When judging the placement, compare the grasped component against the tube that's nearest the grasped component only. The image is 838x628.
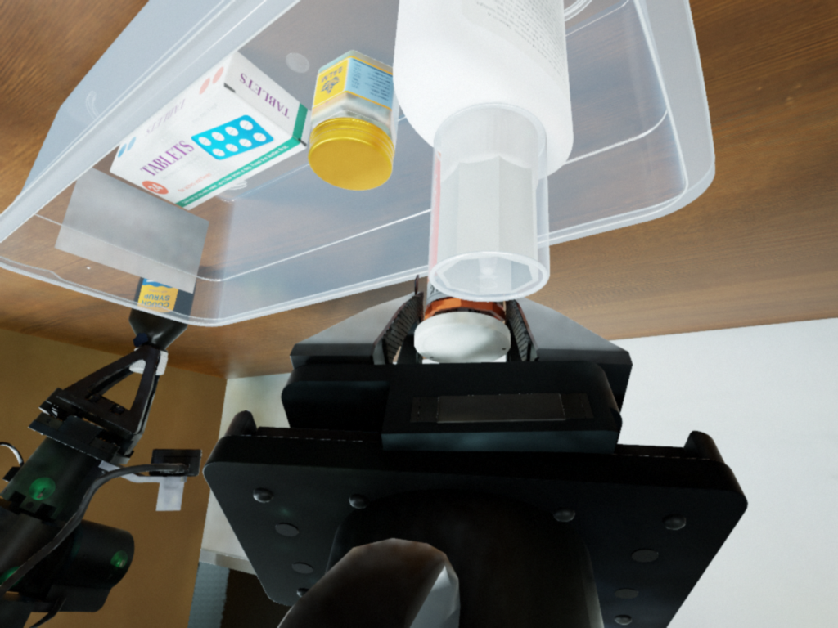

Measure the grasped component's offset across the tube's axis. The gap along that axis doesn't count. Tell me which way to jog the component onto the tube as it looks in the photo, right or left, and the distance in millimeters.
Right, 0.6 millimeters
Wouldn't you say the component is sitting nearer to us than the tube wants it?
No
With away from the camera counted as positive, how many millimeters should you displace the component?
-2.2 mm
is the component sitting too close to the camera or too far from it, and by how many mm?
too far from the camera, 2.2 mm
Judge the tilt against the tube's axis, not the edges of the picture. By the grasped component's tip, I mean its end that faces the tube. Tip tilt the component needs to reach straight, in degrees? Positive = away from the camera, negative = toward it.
-10°
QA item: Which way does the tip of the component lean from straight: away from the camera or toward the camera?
The tip leans 10° away from the camera.
